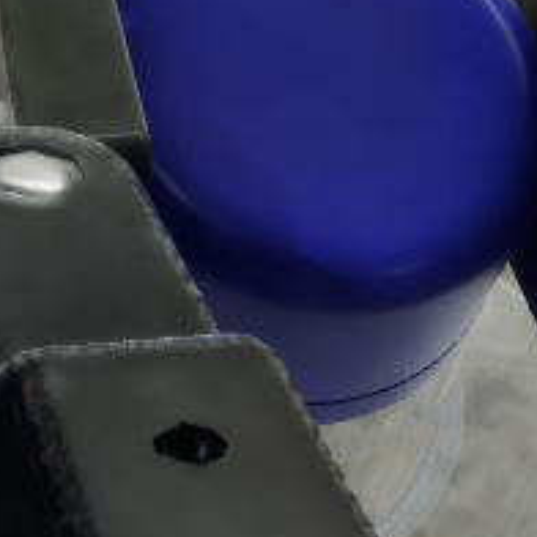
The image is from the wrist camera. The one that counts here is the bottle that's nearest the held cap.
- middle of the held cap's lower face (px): (273, 228)
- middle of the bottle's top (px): (292, 300)
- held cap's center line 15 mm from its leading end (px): (309, 126)
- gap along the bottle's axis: 8.3 mm
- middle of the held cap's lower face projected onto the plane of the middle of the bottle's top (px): (265, 272)
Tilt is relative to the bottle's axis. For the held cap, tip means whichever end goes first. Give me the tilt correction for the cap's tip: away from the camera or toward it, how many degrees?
Away from the camera, 5°
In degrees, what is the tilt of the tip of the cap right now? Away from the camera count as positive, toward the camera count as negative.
-5°
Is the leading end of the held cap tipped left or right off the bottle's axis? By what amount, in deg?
4° left
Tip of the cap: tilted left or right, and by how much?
Left by 4°
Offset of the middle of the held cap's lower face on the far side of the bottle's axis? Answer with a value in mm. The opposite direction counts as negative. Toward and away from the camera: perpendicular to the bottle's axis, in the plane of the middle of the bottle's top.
+1.7
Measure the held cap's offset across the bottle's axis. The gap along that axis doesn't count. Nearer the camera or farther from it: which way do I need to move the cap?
Nearer the camera.
